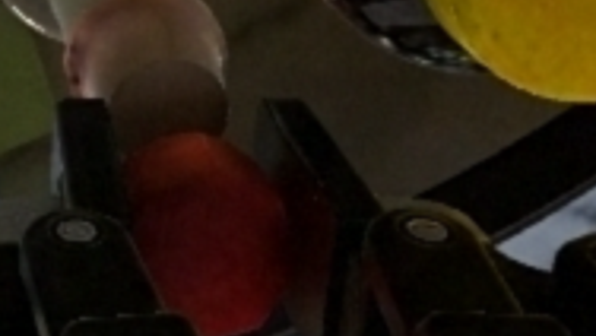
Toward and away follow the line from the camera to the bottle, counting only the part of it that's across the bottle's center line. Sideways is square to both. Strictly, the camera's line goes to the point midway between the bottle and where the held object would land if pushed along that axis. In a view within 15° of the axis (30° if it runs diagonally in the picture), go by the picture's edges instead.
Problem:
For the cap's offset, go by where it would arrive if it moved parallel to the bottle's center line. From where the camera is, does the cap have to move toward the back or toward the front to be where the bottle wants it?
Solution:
front
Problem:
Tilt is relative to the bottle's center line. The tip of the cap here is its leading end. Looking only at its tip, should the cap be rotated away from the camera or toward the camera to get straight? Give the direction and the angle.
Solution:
Toward the camera, 5°
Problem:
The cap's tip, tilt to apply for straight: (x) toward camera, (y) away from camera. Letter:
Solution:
x
